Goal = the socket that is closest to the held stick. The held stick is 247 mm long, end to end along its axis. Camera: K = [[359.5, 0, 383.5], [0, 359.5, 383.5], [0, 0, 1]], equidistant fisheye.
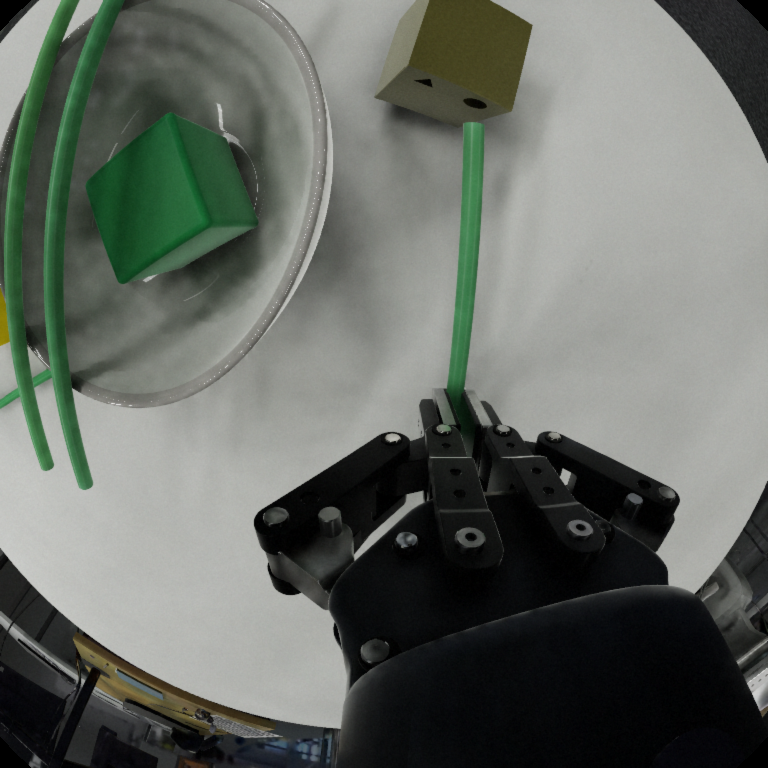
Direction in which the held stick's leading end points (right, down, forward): [0.01, -0.87, -0.49]
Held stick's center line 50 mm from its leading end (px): (468, 250)

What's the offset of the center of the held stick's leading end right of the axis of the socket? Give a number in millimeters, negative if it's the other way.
1.7
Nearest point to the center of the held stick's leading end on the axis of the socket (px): (469, 123)
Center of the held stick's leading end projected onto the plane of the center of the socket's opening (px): (479, 104)
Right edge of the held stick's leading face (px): (484, 125)
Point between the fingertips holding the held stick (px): (449, 409)

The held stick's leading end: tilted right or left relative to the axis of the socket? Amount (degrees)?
Left, 13°

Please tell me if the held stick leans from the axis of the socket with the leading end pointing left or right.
Left
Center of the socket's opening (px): (475, 103)
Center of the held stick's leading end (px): (474, 124)

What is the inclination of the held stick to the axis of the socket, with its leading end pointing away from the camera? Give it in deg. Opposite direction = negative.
-7

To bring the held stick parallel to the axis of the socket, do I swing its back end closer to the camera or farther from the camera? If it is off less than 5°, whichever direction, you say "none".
Closer
